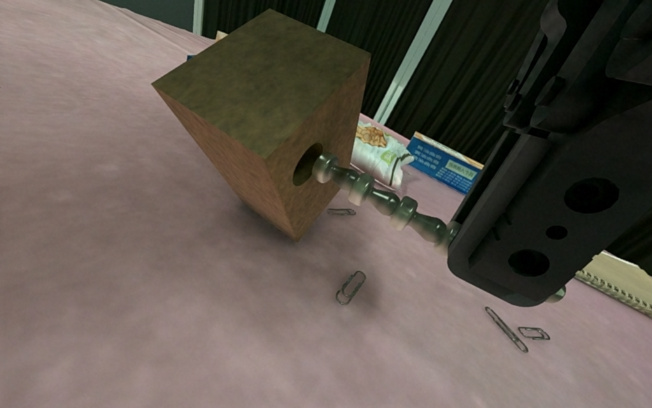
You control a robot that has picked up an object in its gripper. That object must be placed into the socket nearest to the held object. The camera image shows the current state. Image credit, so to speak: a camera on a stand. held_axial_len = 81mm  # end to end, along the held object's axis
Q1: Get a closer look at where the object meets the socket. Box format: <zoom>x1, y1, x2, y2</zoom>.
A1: <zoom>290, 100, 440, 250</zoom>
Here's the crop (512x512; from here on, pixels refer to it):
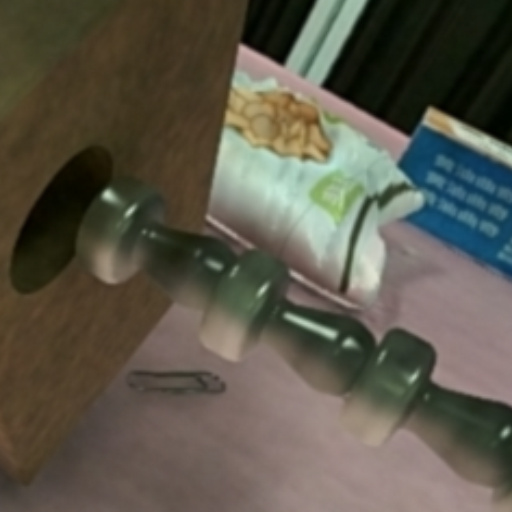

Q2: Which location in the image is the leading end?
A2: (102, 219)

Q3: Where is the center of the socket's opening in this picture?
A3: (63, 222)

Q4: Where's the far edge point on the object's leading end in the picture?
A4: (117, 230)

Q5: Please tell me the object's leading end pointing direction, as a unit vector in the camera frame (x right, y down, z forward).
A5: [-0.82, -0.49, 0.28]

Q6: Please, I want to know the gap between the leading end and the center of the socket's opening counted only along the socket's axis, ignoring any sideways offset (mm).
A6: 1.8

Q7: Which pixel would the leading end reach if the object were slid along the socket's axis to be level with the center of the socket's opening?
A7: (89, 211)

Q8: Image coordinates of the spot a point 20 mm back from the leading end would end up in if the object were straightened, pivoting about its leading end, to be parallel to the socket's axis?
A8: (254, 314)

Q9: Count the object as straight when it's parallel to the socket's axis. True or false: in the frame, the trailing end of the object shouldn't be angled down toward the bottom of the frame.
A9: False

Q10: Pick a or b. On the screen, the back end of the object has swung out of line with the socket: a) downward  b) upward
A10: b

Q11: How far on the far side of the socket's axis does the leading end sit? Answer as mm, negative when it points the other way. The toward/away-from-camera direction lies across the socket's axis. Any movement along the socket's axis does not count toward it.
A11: 4.8

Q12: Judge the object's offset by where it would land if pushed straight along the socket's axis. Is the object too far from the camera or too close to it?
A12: Too far from the camera, by 4.8 mm.

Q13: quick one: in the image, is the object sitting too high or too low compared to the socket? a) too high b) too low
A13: a

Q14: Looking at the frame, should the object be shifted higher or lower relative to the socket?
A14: Lower
